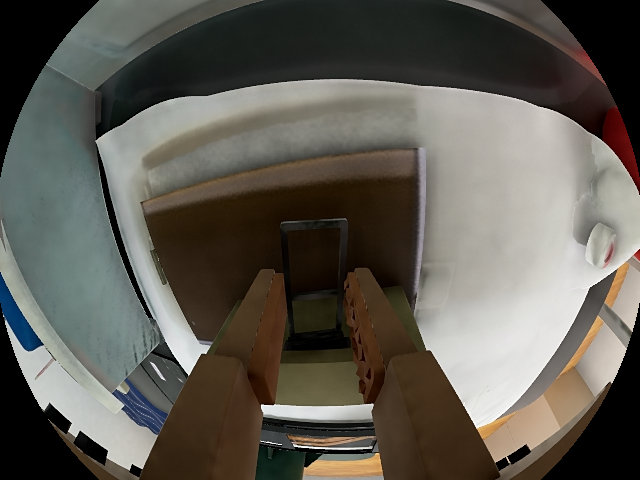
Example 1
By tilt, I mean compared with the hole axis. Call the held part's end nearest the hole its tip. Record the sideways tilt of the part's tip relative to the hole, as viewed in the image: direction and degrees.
Left, 9°

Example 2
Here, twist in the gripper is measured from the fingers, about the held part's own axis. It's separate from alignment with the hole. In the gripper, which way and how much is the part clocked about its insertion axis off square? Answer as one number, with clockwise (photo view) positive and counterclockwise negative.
-9°

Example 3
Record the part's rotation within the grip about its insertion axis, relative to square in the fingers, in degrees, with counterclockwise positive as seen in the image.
+9°

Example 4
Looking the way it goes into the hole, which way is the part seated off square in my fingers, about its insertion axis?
Counterclockwise

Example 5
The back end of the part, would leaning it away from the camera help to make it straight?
Yes

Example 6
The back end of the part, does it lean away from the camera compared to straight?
No

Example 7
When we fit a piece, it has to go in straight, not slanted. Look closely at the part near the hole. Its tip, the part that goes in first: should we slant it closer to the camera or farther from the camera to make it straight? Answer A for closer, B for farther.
A

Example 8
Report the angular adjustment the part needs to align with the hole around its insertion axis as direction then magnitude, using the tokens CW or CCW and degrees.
CW 15

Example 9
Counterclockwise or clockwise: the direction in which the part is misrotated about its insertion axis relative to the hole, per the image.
counterclockwise
